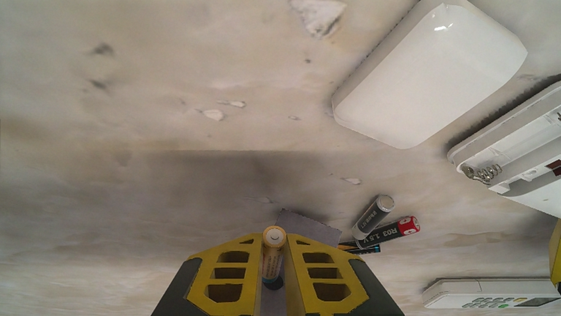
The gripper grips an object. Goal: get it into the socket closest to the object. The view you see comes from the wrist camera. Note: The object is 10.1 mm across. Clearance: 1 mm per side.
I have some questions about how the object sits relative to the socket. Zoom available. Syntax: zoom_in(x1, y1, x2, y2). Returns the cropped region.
zoom_in(220, 216, 320, 316)
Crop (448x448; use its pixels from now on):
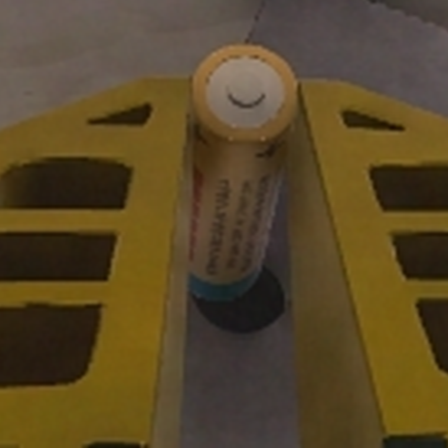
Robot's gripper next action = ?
Tilt the object's back end 4 deg toward the camera, pivoting on its leading end. Move the object 3.1 mm right. Then slide it straight in.
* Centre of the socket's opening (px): [241, 279]
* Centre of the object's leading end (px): [217, 259]
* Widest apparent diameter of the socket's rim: 107 px
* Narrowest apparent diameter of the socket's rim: 104 px
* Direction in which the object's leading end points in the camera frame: [-0.09, 0.63, 0.77]
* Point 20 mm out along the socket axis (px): [252, 222]
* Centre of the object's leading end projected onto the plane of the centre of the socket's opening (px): [215, 270]
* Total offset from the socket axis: 3.2 mm
